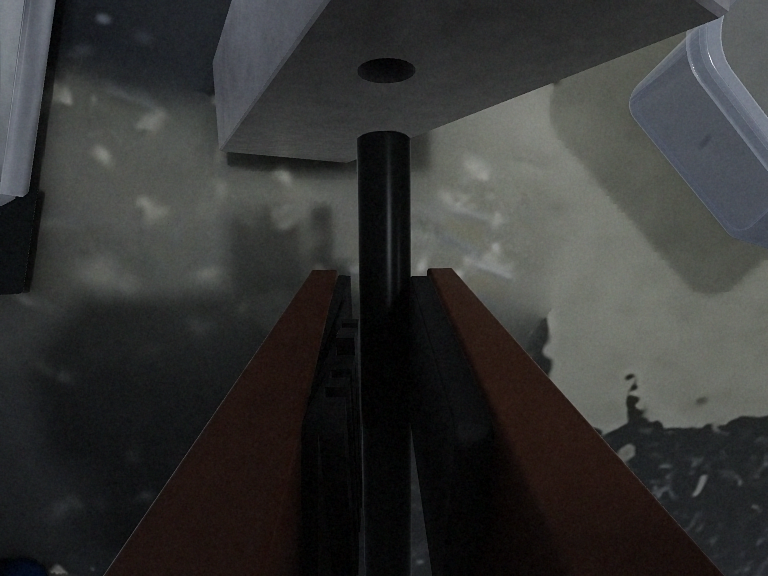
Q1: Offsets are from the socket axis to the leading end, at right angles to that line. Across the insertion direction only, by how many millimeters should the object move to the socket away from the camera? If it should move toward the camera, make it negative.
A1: +6 mm
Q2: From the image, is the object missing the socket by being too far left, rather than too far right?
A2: Yes
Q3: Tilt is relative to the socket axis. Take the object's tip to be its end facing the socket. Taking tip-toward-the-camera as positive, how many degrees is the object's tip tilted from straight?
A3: -2 degrees
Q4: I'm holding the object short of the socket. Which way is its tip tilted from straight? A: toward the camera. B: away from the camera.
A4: B
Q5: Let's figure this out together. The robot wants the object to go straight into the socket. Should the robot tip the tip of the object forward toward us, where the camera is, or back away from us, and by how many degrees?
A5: Forward toward us, 2 degrees.
